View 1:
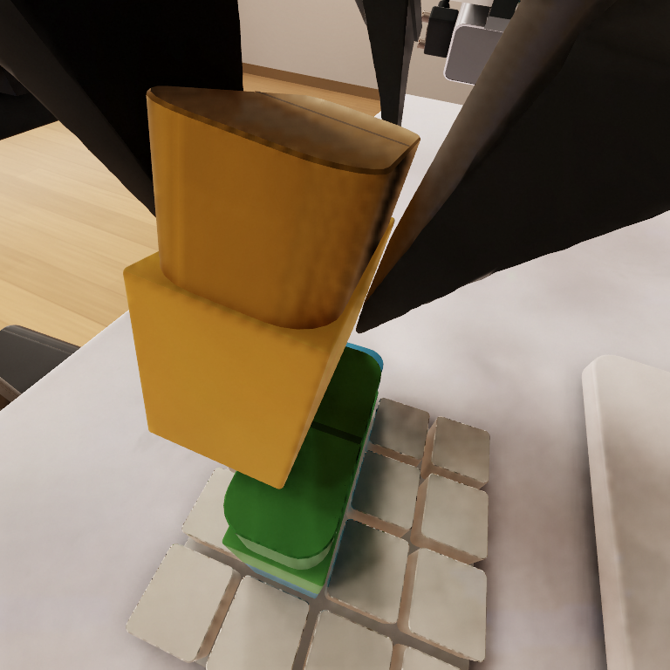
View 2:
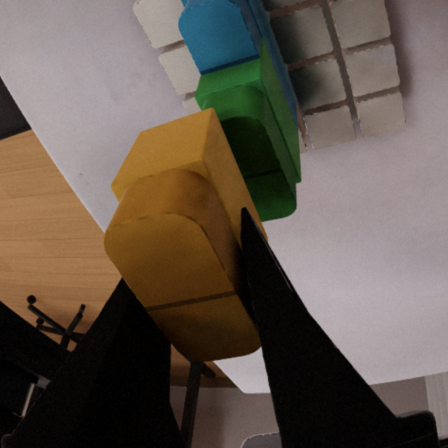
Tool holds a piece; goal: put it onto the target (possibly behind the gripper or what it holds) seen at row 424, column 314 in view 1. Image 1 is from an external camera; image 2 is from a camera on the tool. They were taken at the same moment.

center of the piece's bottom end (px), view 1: (278, 363)
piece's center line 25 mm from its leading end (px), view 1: (294, 285)
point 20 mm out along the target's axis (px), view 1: (316, 385)
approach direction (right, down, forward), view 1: [-0.07, 0.65, 0.75]
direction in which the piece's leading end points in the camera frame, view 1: [-0.25, 0.75, 0.62]
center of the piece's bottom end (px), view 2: (207, 189)
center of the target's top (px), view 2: (249, 176)
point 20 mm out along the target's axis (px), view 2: (246, 214)
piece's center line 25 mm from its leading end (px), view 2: (200, 229)
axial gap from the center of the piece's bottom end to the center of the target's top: 10.8 mm
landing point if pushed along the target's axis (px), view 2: (210, 169)
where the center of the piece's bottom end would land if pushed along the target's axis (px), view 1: (280, 384)
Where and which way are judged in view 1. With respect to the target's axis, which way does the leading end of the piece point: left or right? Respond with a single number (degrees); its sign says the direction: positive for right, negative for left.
-12
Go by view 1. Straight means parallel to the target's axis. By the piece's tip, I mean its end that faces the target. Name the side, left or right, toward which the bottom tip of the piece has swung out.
left
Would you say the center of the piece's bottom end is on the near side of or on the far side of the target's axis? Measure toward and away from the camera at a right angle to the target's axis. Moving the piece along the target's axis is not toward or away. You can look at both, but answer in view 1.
far side
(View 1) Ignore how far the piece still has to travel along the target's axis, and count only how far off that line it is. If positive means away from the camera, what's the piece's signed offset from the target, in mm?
+13.2 mm
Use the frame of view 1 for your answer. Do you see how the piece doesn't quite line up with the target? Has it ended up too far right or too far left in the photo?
It's ended up too far left.
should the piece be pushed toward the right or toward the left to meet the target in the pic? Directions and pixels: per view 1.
toward the right
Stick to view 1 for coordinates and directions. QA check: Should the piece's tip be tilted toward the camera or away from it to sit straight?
The tip should be tilted 8° away from the camera.
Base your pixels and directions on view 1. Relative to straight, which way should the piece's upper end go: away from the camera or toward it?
Its upper end should go toward the camera.
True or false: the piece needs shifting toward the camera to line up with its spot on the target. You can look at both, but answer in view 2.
False
